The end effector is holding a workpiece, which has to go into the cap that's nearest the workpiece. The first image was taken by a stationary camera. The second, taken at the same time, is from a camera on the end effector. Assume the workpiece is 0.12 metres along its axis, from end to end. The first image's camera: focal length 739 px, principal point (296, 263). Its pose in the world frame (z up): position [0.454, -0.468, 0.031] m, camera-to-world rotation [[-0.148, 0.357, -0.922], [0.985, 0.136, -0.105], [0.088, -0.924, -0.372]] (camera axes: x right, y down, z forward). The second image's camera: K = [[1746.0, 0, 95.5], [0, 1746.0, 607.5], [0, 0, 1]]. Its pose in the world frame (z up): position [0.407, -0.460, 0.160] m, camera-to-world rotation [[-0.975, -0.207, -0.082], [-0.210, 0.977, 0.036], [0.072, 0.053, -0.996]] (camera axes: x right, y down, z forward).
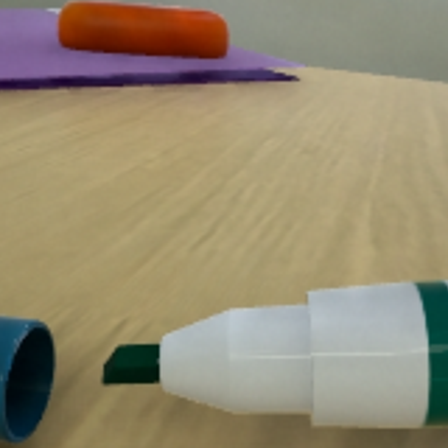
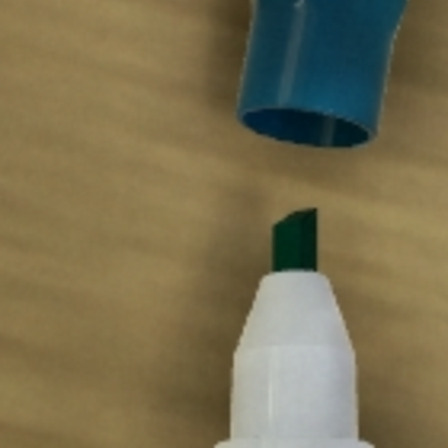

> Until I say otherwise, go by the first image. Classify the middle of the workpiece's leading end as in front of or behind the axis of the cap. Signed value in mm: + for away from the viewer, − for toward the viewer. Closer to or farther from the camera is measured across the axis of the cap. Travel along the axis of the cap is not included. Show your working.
The first image: leading end at (100, 369), cap at (30, 381)
The second image: leading end at (299, 205), cap at (305, 128)
Let g be the gap along the axis, d the offset away from the first image's camera, and s the offset downward in the first image
s ≈ -2.4 mm
In the first image it looks 7.3 mm out along the axis: 0.92 g + 0.38 d + 0.01 s = 7.3
In the second image it looks 0.7 mm across the axis (right is positive): 0.75 d - 0.66 s = 0.7
Solving: g = 8.4 mm, d = -1.2 mm
Answer: -1.2
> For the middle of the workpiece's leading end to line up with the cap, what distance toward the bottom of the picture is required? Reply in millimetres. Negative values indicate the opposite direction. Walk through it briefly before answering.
Leading end at (100, 369), cap at (30, 381)
Gap along the axis ≈ 8.4 mm
Pushed straight in, it lands at (30, 360)
Its miss has a component of 20.7 px toward the top of the picture
Scale that way ≈ 8.6 px/mm
Offset = 20.7 / 8.6 = 2.4 mm
Answer: +2.4
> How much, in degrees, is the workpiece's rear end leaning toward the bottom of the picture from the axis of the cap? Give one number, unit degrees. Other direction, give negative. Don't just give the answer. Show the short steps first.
Leading end at (100, 369)
30 mm back along its center line: (354, 359)
If it were straight, that would be at (355, 400)
The difference has a component of 41.4 px toward the top of the picture
At about 8.67 px/mm, that's 41.4 / 8.67 = 4.8 mm
Its rear end leans asin(4.8 / 30) = 9° that way, so its leading end points toward the bottom of the picture
Answer: -9
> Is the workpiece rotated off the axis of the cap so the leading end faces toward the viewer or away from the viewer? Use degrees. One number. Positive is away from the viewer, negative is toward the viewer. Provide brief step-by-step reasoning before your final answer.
If it were straight, the workpiece would be seen about 72° from end-on
It's seen about 77° from end-on
Its rear end leans 77 - 72 = 5° away from the viewer, so its leading end points toward the viewer
Answer: -5
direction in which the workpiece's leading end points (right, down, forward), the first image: [-1.00, 0.03, -0.03]
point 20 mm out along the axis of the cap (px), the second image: (271, 322)
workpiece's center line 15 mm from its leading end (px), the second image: (298, 354)
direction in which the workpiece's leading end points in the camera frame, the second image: [0.02, -1.00, 0.06]
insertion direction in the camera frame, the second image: [0.17, -0.99, -0.03]
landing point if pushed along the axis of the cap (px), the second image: (313, 122)
